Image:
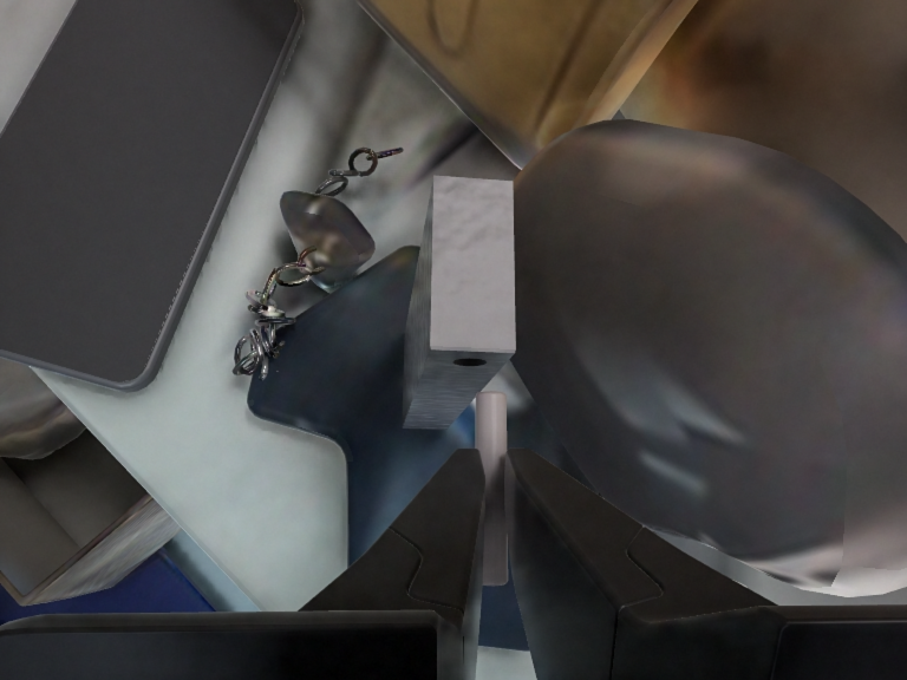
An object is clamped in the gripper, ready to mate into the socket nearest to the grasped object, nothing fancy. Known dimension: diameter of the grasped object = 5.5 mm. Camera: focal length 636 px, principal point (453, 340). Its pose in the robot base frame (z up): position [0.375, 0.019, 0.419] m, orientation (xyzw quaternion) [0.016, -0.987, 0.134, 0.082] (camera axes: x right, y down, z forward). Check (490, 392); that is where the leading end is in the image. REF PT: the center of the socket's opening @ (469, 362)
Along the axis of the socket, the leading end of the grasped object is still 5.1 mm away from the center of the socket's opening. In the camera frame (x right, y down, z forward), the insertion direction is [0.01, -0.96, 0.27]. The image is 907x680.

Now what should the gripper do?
Swing the object's back end 4 degrees toward the camera, pivoting on its leading end. Shift the object 3.8 mm left and 2.2 mm toward the camera. Then guide it straight in.
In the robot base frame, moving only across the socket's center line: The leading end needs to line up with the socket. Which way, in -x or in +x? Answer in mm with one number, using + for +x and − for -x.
4.2
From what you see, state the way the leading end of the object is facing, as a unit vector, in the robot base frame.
[0.01, -1.00, 0.07]
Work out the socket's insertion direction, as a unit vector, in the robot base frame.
[0.00, -1.00, 0.00]
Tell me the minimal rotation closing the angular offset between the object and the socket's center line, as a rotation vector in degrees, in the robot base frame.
[4, 0, -1]
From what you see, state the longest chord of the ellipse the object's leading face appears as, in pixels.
30 px
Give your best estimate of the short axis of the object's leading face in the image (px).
3 px
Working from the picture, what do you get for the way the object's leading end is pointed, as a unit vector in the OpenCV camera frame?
[0.01, -0.98, 0.19]
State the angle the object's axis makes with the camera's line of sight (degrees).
84 degrees
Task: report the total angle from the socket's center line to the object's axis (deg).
4 degrees
